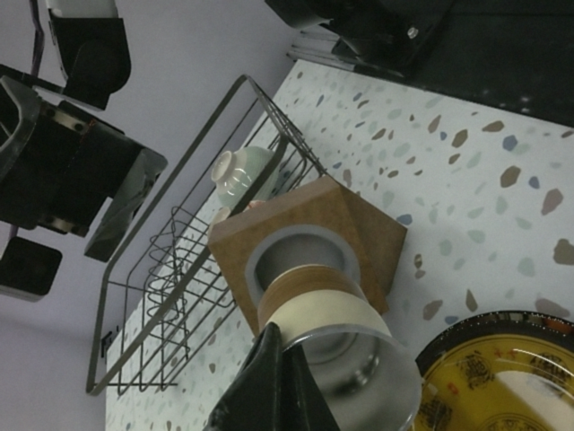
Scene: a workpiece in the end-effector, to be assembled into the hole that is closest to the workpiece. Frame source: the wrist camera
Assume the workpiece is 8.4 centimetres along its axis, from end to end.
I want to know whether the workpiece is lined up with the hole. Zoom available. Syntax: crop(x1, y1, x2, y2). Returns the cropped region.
crop(140, 141, 430, 431)
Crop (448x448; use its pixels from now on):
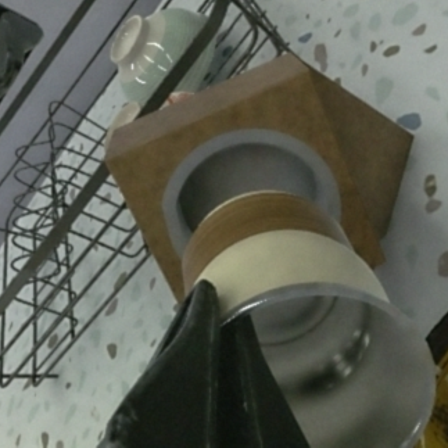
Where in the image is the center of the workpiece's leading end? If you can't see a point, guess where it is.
[263, 259]
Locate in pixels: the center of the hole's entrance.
[251, 215]
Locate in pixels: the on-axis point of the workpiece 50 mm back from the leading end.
[286, 333]
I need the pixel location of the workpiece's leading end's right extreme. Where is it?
[336, 238]
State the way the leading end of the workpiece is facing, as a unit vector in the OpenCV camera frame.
[-0.10, -0.29, 0.95]
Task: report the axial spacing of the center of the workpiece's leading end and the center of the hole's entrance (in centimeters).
3.09 cm
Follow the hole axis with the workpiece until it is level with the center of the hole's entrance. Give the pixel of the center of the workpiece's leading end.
[254, 228]
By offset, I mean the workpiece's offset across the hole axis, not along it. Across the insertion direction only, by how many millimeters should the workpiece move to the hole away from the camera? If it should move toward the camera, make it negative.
-6.7 mm
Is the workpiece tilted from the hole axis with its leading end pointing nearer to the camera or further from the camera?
Nearer
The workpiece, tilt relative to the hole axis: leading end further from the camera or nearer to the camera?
Nearer
